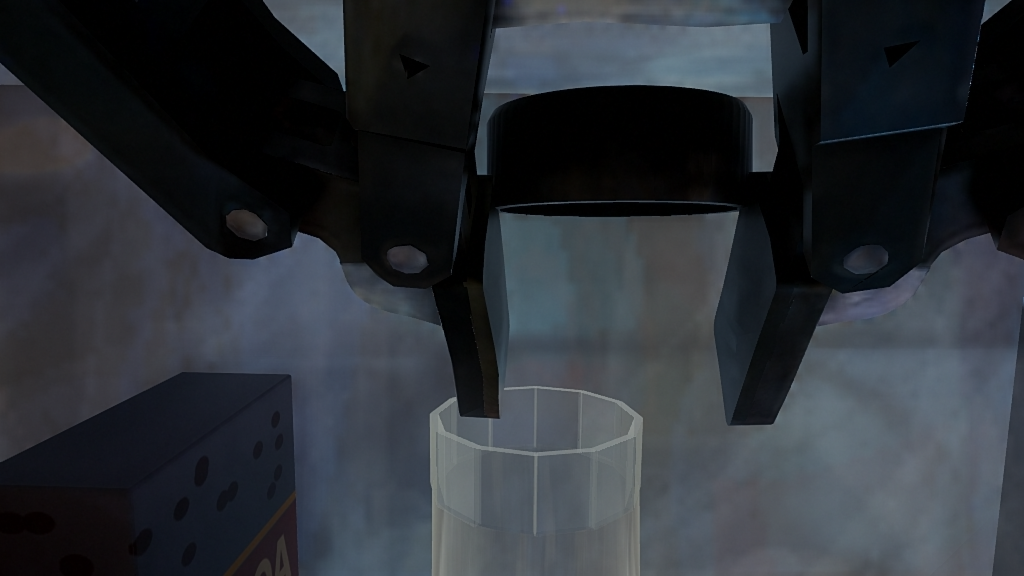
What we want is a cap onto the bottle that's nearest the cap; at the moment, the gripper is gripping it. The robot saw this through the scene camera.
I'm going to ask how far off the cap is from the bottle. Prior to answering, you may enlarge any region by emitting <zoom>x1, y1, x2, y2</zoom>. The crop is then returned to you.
<zoom>280, 0, 840, 560</zoom>
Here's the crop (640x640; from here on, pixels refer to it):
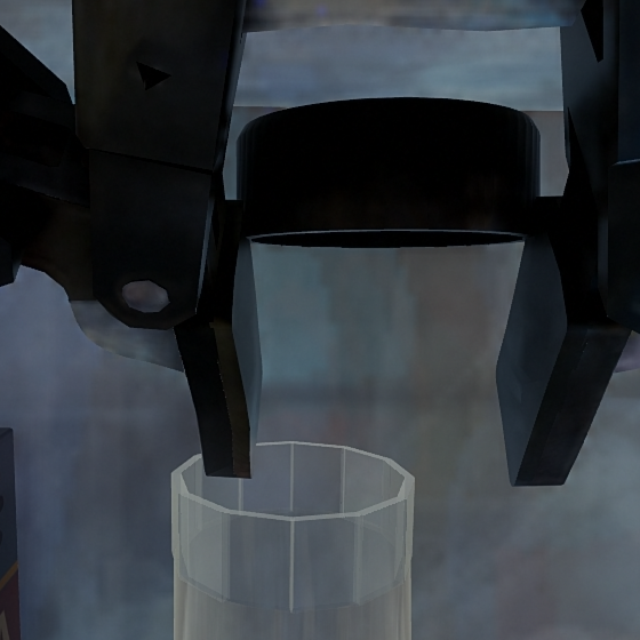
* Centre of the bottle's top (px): [292, 474]
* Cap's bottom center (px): [383, 241]
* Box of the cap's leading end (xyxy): [236, 229, 537, 250]
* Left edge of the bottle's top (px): [173, 470]
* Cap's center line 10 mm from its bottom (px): [384, 168]
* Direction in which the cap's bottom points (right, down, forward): [-0.01, 1.00, 0.04]
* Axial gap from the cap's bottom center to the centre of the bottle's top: 34 mm
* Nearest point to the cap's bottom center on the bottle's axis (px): [296, 240]
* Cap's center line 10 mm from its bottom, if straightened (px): [385, 168]
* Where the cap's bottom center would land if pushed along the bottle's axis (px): [376, 478]
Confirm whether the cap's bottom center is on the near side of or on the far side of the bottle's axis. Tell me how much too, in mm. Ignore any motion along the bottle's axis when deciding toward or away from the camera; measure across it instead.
0 mm
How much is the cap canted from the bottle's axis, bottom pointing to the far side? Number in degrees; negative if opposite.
-5
